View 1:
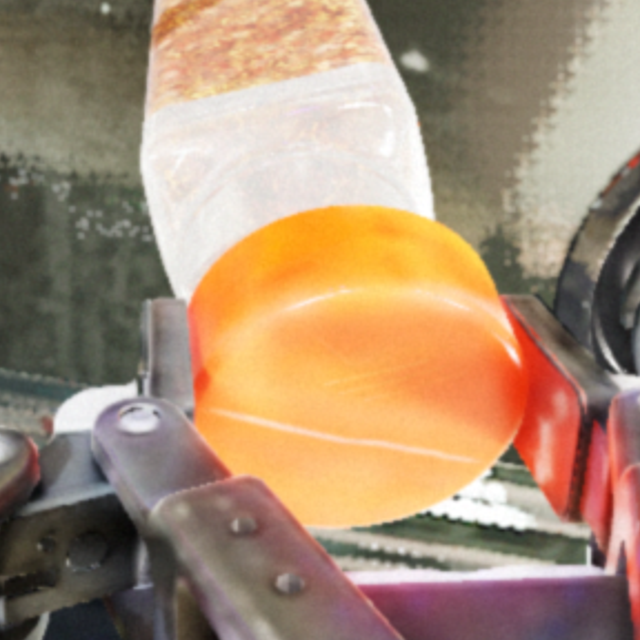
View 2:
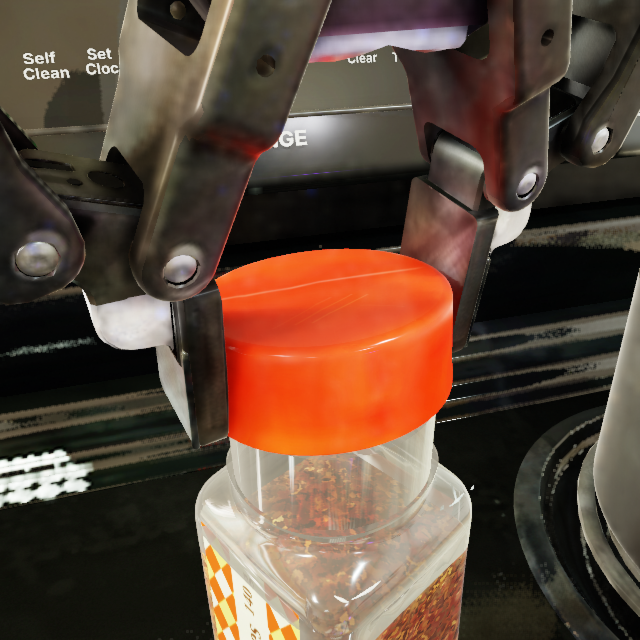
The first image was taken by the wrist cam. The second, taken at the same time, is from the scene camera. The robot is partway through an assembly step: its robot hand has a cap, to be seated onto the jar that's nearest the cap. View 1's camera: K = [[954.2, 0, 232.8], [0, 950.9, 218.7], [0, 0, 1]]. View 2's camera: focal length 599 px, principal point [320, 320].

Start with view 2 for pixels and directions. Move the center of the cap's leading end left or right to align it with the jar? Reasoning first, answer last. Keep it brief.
Leading end at [326, 379], jar at [330, 388]
Gap along the axis ≈ 6.1 mm
Pushed straight on, it lands at [326, 402]
Its miss has a component of 4.0 px left
Scale that way ≈ 4.26 px/mm
Offset = 4.0 / 4.26 = 0.9 mm
=> right

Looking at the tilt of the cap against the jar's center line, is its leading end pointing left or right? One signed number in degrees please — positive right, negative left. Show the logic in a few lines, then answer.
Leading end at [326, 379]
20 mm back along its center line: [318, 298]
If it were straight, that would be at [324, 299]
The difference has a component of 5.4 px left
At about 4.73 px/mm, that's 5.4 / 4.73 = 1.1 mm
Its back end leans asin(1.1 / 20) = 3° that way, so its leading end points right
=> 3

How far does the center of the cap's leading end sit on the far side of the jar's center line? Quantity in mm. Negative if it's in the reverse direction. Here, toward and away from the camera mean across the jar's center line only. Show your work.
View 2: leading end at [326, 379], jar at [330, 388]
View 1: leading end at [338, 331], jar at [312, 328]
Let g be the gap along the axis, d the offset away from view 2's camera, and s the offset to the right in view 2
s ≈ -0.9 mm
In view 2 it looks 2.0 mm out along the axis: 0.83 g + 0.56 d = 2.0
In view 1 it looks 4.4 mm across the axis (right is positive): -0.66 d - 0.75 s = 4.4
Solving: g = 6.2 mm, d = -5.6 mm
=> -5.6

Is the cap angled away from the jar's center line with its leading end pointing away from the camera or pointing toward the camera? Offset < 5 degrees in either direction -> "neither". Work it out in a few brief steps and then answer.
If it were straight, the cap would be seen about 57° from end-on
It's seen about 60° from end-on
Its back end leans 60 - 57 = 3° away from the camera, so its leading end points toward the camera
=> neither

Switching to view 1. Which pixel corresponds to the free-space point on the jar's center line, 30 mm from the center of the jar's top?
[333, 447]

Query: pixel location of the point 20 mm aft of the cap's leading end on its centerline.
[357, 415]

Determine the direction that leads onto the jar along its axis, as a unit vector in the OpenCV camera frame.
[-0.04, -0.53, 0.85]

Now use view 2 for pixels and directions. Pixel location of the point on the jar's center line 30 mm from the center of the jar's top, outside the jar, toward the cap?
[327, 272]

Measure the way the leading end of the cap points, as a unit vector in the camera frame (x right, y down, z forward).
[0.08, 0.90, 0.42]

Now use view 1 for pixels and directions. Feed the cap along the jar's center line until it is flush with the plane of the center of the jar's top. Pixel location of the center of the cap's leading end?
[333, 310]
